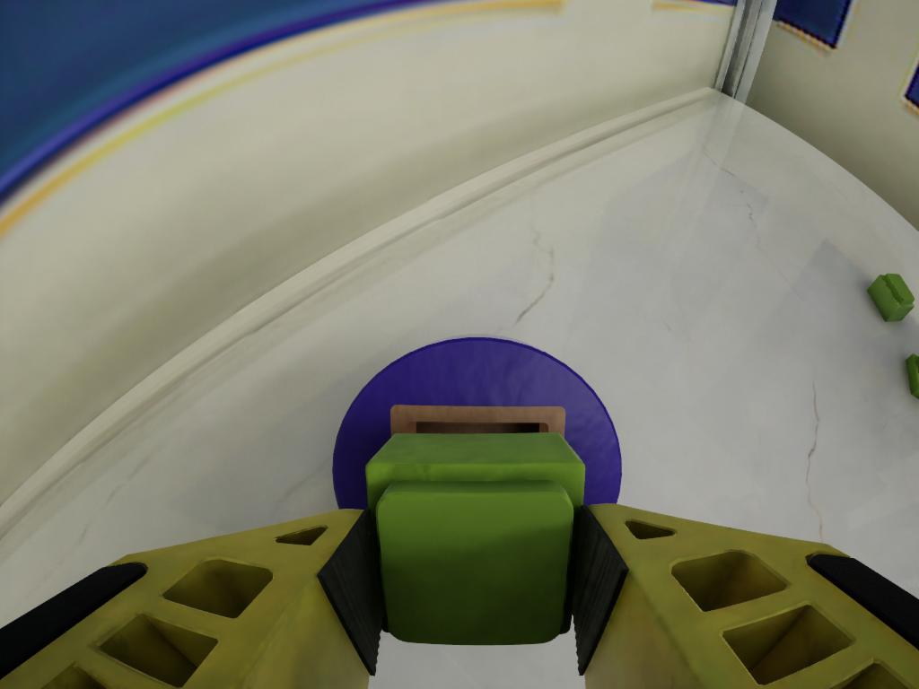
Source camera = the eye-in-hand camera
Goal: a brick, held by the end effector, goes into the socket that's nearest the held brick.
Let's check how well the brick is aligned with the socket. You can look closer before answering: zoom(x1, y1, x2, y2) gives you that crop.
zoom(290, 329, 650, 689)
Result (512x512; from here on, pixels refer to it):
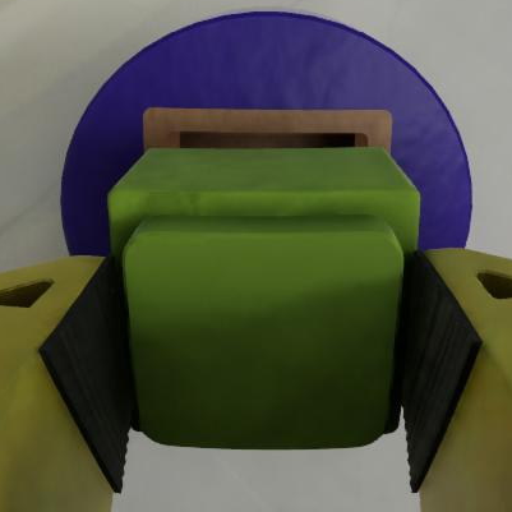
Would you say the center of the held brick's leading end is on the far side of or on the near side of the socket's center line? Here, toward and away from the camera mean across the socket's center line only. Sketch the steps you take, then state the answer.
Leading end at [266, 260], socket at [266, 226]
Gap along the axis ≈ 20.8 mm
Pushed straight in, it lands at [266, 204]
Its miss has a component of 21.3 px to the near side
Scale that way ≈ 5.37 px/mm
Offset = 21.3 / 5.37 = 4.0 mm
So: Near side
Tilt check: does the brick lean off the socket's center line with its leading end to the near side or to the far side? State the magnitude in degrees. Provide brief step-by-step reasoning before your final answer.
If it were straight, the brick would be seen about 27° from end-on
It's seen about 24° from end-on
Its tail end leans 27 - 24 = 3° to the near side, so its leading end points to the far side
So: Far side, 3°
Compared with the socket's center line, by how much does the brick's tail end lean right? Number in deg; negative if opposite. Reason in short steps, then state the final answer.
Leading end at [266, 260]
20 mm back along its center line: [263, 334]
If it were straight, that would be at [264, 343]
The difference has a component of 1.8 px left
At about 9.59 px/mm, that's 1.8 / 9.59 = 0.2 mm
Its tail end leans asin(0.2 / 20) = 1° that way, so its leading end points right
So: -1
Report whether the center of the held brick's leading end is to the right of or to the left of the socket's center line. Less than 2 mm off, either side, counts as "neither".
neither
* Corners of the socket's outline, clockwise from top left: [166, 130], [368, 132], [356, 307], [172, 304]
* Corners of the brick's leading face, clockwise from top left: [145, 147], [387, 145], [375, 353], [157, 352]
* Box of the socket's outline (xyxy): [166, 130, 368, 307]
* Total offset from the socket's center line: 4.0 mm
